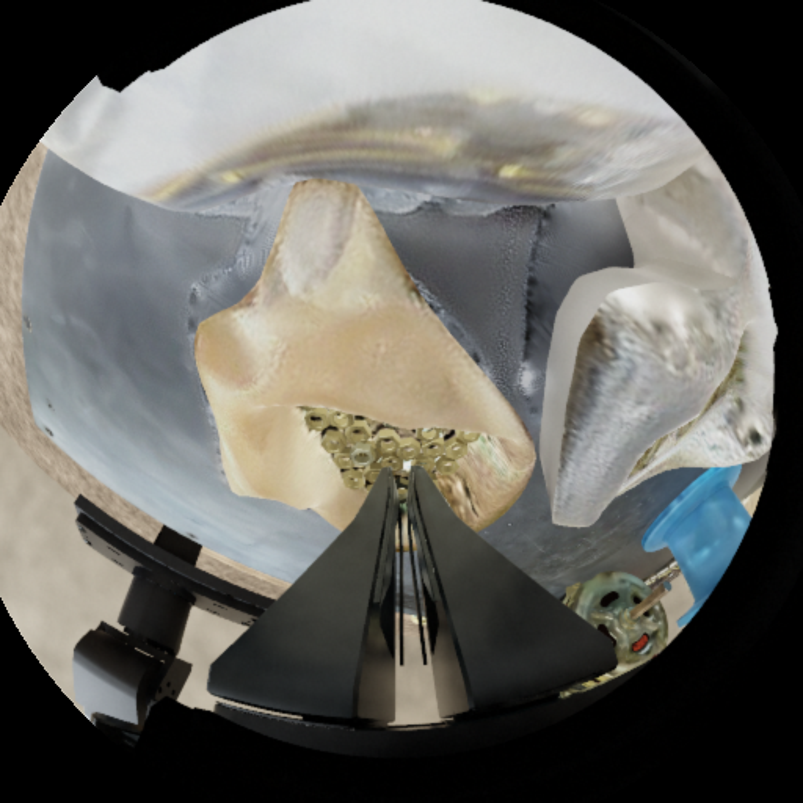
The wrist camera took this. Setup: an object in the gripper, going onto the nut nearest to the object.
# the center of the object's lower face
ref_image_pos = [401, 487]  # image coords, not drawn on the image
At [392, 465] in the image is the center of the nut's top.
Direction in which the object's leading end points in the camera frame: [-0.03, -0.28, 0.96]
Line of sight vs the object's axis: 32.3 degrees
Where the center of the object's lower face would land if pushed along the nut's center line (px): [400, 465]

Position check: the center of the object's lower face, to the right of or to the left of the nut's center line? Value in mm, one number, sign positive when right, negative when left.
2.7

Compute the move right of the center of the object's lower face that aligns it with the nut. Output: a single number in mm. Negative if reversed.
-2.7

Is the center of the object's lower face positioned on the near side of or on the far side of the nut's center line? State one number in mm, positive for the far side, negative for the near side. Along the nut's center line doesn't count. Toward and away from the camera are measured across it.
0.2

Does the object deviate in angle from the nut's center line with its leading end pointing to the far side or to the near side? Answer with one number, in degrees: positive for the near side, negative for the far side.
-17.8

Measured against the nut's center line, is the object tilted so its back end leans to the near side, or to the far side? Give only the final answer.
Near side
